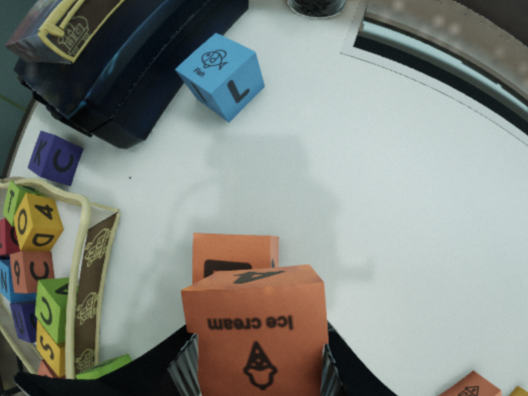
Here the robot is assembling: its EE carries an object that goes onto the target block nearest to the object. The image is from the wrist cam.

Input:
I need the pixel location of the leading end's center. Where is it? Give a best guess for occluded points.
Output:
(267, 312)
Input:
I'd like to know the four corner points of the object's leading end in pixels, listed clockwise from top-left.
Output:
(217, 271), (309, 263), (316, 347), (229, 352)
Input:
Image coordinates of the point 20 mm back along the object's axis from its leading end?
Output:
(264, 325)
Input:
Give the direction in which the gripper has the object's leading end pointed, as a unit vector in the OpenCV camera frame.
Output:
[0.02, 0.16, 0.99]
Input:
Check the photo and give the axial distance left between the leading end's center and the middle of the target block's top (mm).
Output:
12.6
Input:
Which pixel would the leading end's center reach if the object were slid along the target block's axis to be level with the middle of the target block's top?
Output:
(270, 306)
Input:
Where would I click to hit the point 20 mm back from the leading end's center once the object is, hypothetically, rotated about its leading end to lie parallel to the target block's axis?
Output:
(261, 324)
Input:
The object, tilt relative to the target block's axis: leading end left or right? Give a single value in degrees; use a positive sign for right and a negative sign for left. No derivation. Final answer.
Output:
-4
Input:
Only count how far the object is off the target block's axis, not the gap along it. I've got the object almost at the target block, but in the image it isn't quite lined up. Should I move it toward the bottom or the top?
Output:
top
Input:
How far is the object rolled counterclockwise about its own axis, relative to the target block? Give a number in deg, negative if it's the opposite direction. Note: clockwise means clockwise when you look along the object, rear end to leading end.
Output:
+6
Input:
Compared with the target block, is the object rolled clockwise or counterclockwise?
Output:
counterclockwise
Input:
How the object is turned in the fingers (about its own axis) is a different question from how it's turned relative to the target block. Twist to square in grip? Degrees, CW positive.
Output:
+8°
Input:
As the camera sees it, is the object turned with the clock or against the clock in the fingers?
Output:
against
